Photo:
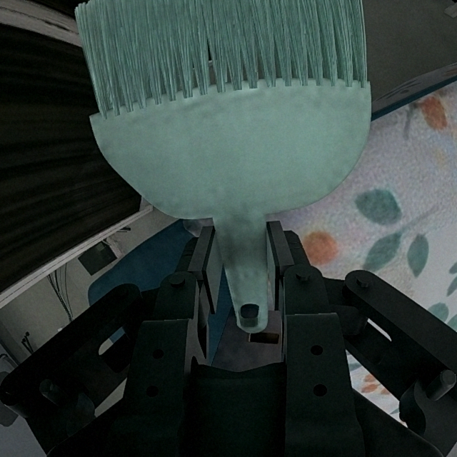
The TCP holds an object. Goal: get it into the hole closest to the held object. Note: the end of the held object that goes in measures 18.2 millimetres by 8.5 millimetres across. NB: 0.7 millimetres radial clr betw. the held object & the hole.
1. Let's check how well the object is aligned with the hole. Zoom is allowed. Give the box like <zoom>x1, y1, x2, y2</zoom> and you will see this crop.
<zoom>190, 240, 350, 400</zoom>
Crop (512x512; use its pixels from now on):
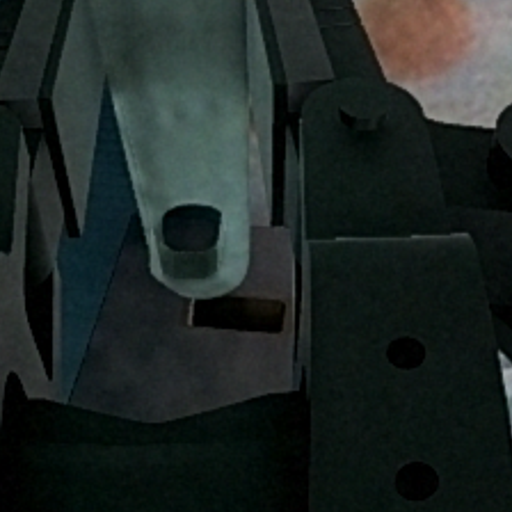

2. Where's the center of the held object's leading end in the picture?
[204, 285]

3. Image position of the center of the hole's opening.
[237, 313]

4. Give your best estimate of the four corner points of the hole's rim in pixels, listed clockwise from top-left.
[193, 292], [286, 300], [284, 334], [186, 325]

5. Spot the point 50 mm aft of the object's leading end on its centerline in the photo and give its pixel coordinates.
[184, 87]

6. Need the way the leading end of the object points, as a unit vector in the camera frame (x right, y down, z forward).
[0.13, 0.88, 0.46]

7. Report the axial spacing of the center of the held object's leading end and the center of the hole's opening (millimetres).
8.2 mm

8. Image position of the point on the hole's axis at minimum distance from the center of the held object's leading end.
[240, 285]

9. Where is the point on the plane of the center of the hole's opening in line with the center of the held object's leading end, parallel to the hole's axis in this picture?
[202, 313]

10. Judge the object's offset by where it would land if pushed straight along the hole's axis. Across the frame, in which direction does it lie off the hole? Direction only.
left

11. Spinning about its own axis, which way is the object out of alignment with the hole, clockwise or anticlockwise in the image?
It's out anticlockwise.

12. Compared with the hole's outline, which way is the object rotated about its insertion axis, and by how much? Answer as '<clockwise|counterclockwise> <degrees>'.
counterclockwise 7.5

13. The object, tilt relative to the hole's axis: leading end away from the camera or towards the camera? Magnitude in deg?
away, 8.8°

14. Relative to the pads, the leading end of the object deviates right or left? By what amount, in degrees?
right, 1.2°

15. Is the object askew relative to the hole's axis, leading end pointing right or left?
right

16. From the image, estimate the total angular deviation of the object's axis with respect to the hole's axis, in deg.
10.2°
